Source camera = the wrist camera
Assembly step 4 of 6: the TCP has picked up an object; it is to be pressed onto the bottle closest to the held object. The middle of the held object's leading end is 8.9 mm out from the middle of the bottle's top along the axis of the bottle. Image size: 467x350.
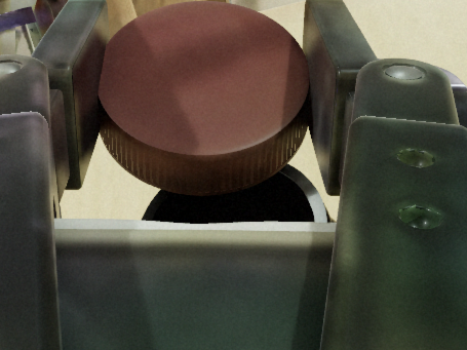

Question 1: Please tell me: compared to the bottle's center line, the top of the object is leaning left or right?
right
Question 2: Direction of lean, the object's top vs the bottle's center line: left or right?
right
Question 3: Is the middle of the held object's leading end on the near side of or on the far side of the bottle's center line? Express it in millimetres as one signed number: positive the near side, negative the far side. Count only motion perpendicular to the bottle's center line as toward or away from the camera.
-23
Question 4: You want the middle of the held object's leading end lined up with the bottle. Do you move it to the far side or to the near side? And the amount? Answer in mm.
near side, 23 mm
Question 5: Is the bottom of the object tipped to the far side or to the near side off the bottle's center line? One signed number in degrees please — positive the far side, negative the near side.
9
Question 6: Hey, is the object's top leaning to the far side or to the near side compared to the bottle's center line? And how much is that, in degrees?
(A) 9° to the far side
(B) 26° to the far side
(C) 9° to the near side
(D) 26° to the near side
C
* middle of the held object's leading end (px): x=202, y=106
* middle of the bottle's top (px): x=228, y=226
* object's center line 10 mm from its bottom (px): x=202, y=71
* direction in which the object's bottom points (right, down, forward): [0.01, 0.71, 0.71]
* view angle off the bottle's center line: 38°
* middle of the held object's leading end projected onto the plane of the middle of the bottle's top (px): x=212, y=137
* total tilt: 14°
